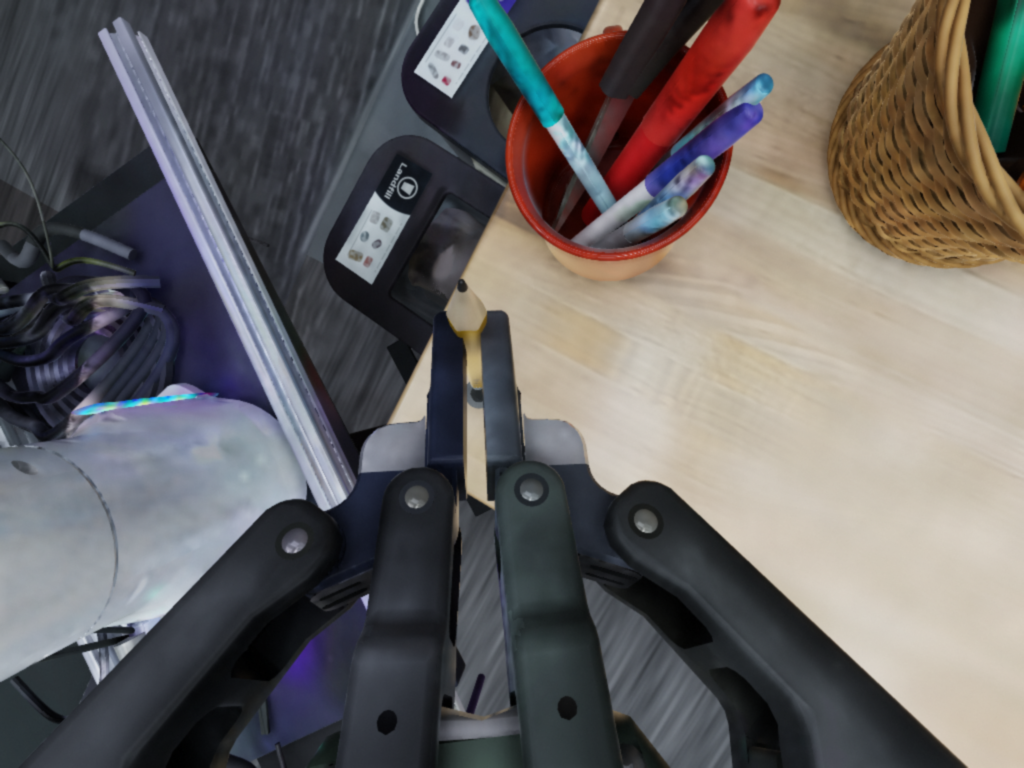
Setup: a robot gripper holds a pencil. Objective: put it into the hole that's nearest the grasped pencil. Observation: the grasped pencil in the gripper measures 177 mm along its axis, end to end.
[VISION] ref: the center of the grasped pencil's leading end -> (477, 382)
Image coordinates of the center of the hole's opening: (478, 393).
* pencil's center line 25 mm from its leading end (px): (477, 378)
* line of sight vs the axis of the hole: 14.6°
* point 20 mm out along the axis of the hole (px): (469, 396)

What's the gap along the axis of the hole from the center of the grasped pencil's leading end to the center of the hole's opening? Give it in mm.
Unclear from nearly end-on: roughly 0 to 15 mm. A side view would help.
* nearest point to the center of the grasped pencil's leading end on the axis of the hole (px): (475, 394)
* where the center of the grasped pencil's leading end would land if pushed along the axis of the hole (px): (480, 382)
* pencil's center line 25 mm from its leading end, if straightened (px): (464, 385)

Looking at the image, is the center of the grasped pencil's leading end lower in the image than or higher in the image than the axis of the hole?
higher

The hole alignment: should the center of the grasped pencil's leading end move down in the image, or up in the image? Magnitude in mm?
6.0 mm down

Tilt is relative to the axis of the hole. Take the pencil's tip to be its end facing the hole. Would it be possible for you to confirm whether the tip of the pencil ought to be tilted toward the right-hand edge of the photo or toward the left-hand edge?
It ought to be tilted toward the right-hand edge.

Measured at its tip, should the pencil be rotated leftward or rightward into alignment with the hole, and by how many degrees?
Rightward, 13.2°

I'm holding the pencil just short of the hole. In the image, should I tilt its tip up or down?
Up

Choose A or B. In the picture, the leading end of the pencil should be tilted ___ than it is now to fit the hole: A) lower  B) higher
B
